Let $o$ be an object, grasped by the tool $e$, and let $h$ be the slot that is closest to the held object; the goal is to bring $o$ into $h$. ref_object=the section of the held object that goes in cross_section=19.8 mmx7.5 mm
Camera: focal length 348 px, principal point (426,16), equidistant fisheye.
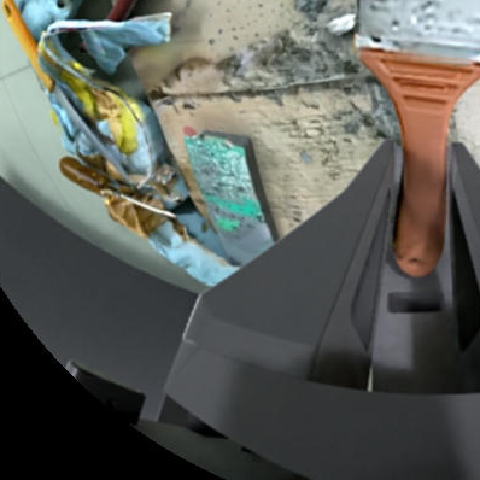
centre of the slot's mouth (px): (416,302)
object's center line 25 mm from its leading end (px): (418,235)
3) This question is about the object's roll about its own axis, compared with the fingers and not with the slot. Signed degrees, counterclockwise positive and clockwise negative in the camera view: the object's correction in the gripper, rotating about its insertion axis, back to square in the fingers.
6°
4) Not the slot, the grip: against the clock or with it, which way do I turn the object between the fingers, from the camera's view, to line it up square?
against
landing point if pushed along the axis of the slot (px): (416,278)
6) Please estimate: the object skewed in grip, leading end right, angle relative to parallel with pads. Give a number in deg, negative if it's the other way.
0
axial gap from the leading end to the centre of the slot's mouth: 5.6 mm
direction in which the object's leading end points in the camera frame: [-0.04, 0.97, 0.24]
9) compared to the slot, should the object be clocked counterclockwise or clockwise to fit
counterclockwise
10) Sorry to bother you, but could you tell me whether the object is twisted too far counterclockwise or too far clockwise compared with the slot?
Clockwise
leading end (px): (416,271)
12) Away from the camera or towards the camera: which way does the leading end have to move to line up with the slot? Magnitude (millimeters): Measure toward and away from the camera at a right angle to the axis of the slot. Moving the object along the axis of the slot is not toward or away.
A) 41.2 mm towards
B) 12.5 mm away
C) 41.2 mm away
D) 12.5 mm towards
D
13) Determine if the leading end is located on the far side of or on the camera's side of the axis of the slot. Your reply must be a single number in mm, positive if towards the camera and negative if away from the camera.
-12.5
